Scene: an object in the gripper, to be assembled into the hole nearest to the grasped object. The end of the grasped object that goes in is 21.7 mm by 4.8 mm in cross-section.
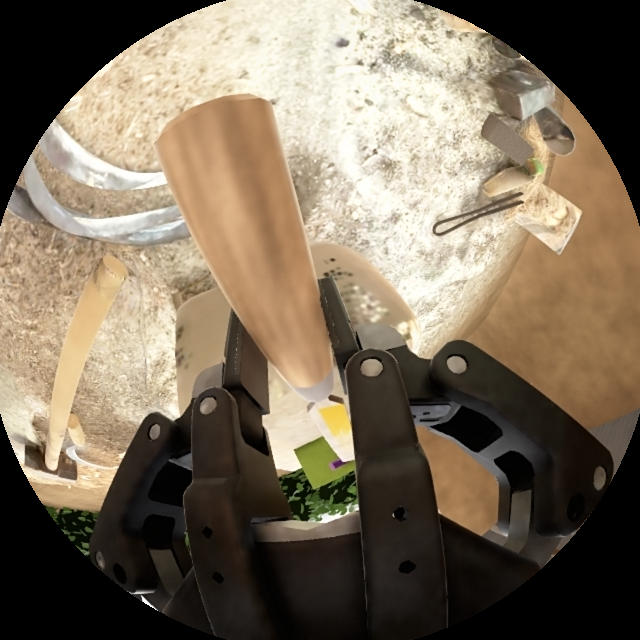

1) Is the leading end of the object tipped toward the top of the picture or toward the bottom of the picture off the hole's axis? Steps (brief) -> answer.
Leading end at [351, 458]
50 mm back along its center line: [346, 449]
If it were straight, that would be at [349, 458]
The difference has a component of 8.2 px toward the top of the picture
At about 0.93 px/mm, that's 8.2 / 0.93 = 8.8 mm
Its rear end leans asin(8.8 / 50) = 10° that way, so its leading end points toward the bottom of the picture
Answer: down

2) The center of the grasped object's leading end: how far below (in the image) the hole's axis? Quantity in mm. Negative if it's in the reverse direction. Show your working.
Leading end at [351, 458], hole at [341, 461]
Gap along the axis ≈ 0.9 mm
Pushed straight in, it lands at [351, 458]
Its miss has a component of 2.9 px toward the top of the picture
Scale that way ≈ 0.77 px/mm
Offset = 2.9 / 0.77 = 3.8 mm
Answer: -3.8

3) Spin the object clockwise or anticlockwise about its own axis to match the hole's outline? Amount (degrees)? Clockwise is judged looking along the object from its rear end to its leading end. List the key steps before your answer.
Across its leading end, its midline runs from [342, 460] to [359, 456]
Matched to the hole, that would run from [343, 462] to [358, 454]
So it's rolled about 16° clockwise
Answer: anticlockwise, 16 deg

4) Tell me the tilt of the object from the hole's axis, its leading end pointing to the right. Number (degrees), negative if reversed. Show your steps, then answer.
Leading end at [351, 458]
50 mm back along its center line: [346, 449]
If it were straight, that would be at [349, 458]
The difference has a component of 2.6 px to the left
At about 0.98 px/mm, that's 2.6 / 0.98 = 2.7 mm
Its rear end leans asin(2.7 / 50) = 3° that way, so its leading end points to the right
Answer: 3

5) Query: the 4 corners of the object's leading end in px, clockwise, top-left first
[342, 458], [359, 454], [360, 458], [343, 462]

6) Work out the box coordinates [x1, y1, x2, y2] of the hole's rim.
[330, 454, 351, 469]

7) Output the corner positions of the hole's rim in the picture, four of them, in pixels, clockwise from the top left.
[330, 463], [348, 454], [351, 459], [333, 469]

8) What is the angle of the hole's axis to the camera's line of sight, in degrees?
4 deg

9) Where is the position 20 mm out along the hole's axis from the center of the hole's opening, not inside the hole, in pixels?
[339, 461]
